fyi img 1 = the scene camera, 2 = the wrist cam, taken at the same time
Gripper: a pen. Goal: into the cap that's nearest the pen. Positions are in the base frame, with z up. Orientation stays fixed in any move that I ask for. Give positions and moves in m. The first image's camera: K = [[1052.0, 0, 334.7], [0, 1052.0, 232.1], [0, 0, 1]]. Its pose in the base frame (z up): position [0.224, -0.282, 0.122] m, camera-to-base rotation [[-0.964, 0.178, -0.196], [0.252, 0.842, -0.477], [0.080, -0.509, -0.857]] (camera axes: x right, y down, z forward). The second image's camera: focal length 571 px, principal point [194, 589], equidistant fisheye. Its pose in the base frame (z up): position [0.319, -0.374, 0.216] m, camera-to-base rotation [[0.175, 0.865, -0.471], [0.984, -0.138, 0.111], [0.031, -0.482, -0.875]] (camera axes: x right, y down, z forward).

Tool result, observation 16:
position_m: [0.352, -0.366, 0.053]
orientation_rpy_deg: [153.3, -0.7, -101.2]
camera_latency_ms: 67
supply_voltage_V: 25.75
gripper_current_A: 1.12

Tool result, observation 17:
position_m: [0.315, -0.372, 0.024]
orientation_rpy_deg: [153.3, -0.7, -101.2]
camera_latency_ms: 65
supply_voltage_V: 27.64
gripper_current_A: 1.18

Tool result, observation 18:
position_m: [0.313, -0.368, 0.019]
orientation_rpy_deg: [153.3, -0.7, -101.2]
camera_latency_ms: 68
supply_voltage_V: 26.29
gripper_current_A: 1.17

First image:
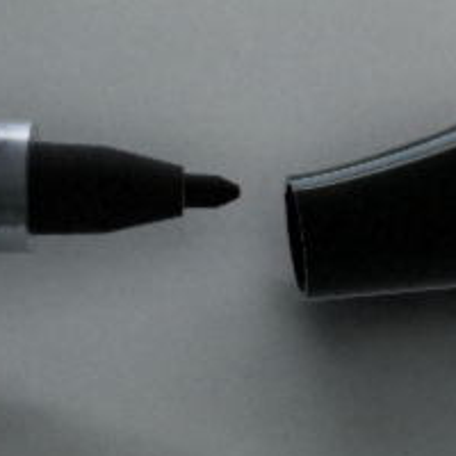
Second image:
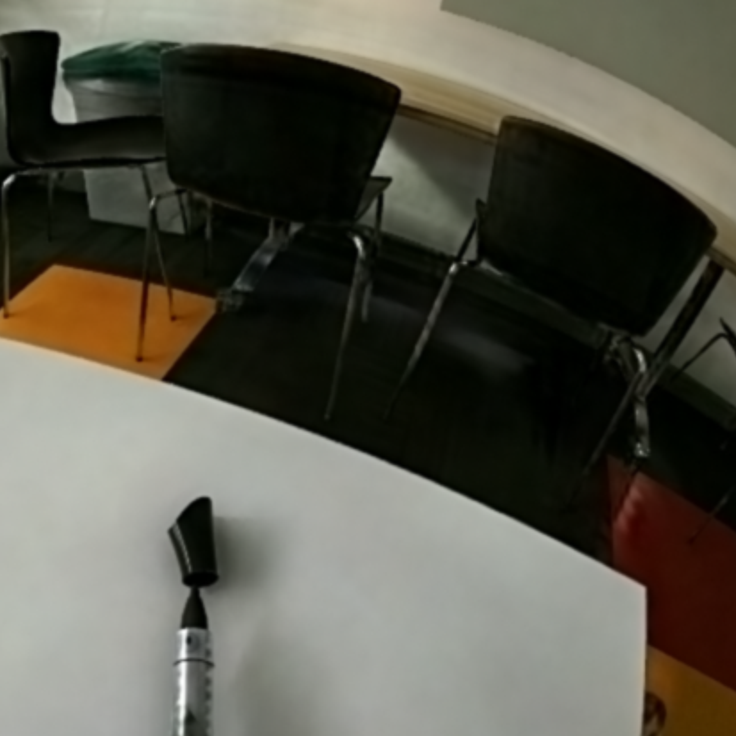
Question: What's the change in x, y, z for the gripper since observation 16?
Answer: [-0.039, -0.002, -0.034]
